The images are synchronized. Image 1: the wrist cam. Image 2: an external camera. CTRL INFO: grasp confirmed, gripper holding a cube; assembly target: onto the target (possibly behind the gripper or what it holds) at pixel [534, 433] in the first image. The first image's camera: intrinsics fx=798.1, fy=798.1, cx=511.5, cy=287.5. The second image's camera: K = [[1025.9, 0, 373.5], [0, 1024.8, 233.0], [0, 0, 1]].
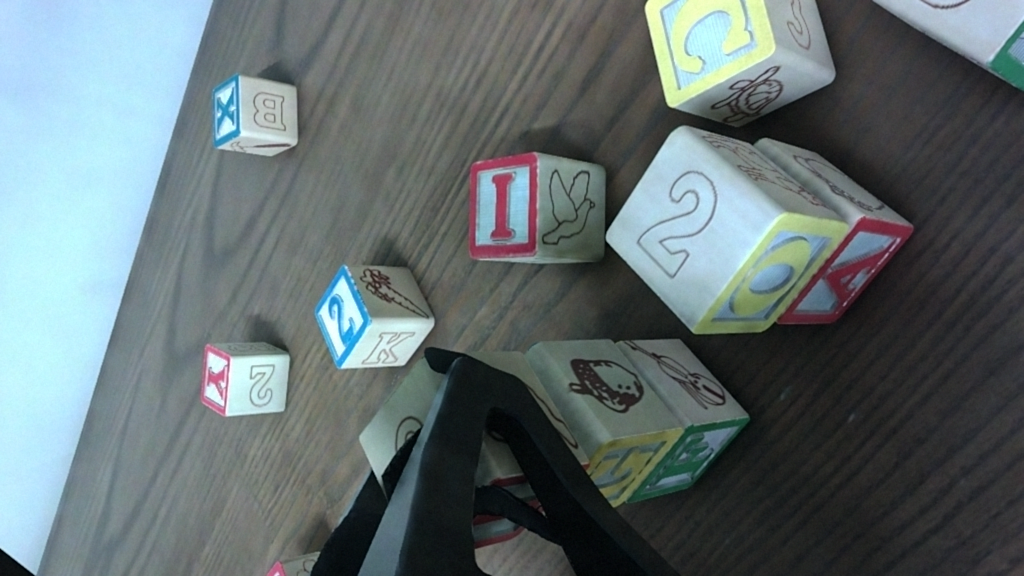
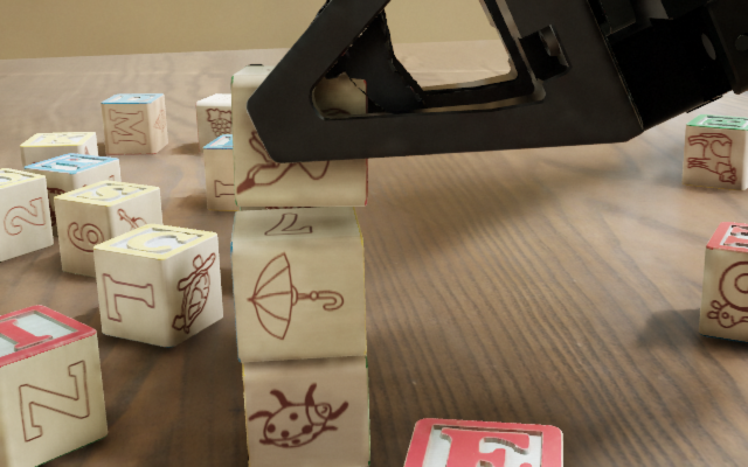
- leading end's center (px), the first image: (520, 444)
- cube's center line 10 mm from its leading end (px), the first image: (489, 449)
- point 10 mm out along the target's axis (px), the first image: (503, 438)
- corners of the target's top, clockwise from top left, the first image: (531, 341), (605, 443), (538, 527), (474, 425)
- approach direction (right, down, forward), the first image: [0.73, 0.02, 0.69]
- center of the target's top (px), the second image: (295, 222)
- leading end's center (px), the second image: (305, 195)
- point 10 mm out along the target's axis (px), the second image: (293, 182)
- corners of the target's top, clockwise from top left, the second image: (234, 209), (354, 203), (364, 237), (229, 244)
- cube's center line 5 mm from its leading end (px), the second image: (304, 174)
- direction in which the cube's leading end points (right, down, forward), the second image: [0.00, 0.97, 0.24]
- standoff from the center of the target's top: 6.6 mm
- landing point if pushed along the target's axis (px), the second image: (306, 221)
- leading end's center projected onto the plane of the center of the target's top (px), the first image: (541, 441)
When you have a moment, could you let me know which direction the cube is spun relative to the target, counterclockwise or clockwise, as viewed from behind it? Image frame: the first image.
Clockwise
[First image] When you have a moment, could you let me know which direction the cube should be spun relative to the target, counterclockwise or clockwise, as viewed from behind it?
Counterclockwise
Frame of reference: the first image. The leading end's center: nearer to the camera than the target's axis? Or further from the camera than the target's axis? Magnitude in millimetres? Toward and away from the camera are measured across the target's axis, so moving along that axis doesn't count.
1.7 mm nearer
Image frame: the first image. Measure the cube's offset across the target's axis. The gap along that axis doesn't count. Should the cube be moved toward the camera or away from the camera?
away from the camera
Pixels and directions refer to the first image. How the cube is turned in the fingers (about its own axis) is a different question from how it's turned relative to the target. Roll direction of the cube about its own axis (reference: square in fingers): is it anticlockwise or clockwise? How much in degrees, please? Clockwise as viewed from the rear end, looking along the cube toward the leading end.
1° anticlockwise
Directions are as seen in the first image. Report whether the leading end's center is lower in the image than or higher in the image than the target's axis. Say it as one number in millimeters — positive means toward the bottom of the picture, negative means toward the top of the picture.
1.9
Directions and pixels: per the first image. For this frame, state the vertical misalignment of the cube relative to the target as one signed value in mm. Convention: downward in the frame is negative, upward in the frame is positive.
-1.9 mm
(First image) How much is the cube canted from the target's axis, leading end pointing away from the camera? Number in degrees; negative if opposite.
4
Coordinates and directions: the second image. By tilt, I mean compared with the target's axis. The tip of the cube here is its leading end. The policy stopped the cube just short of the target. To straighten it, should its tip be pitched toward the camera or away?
Its tip should be pitched away from the camera.
